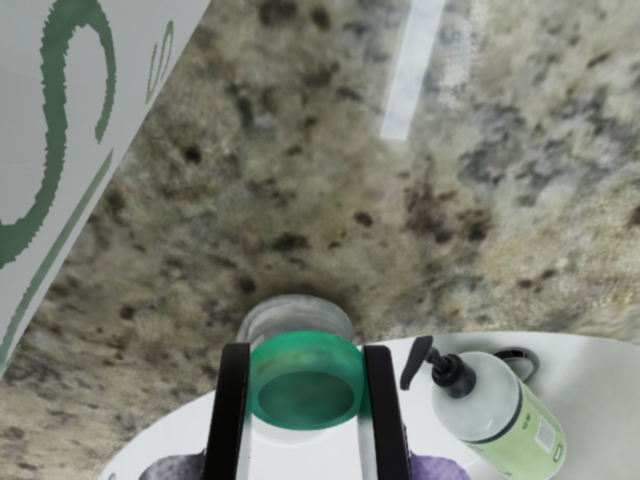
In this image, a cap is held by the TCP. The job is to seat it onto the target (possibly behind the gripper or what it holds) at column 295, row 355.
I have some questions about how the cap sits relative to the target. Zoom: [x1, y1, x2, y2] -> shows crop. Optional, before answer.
[170, 230, 420, 480]
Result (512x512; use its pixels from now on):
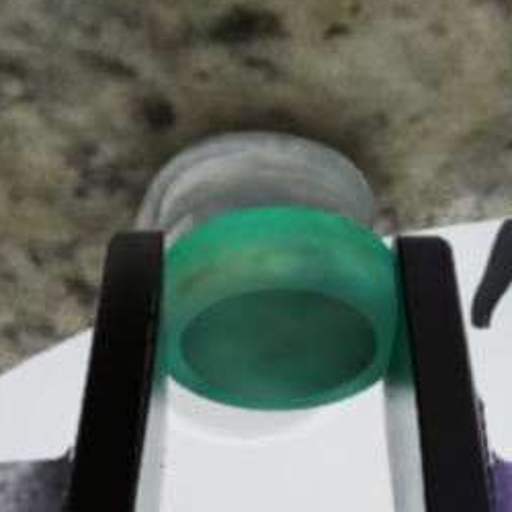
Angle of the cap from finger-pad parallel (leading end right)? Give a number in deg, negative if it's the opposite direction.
0
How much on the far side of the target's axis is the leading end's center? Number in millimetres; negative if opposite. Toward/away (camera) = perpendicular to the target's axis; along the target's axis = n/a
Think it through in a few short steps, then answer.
Leading end at (278, 283), target at (257, 257)
Gap along the axis ≈ 5.5 mm
Pushed straight on, it lands at (279, 248)
Its miss has a component of 9.2 px toward the camera
Scale that way ≈ 4.77 px/mm
Offset = 9.2 / 4.77 = 1.9 mm
So: -1.9
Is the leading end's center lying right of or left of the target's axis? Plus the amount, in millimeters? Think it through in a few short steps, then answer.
Leading end at (278, 283), target at (257, 257)
Gap along the axis ≈ 5.5 mm
Pushed straight on, it lands at (279, 248)
Its miss has a component of 21.1 px right
Scale that way ≈ 7.62 px/mm
Offset = 21.1 / 7.62 = 2.8 mm
So: 2.8 mm right
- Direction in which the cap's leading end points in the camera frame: [-0.03, -0.64, 0.77]
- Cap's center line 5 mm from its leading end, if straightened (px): (278, 318)
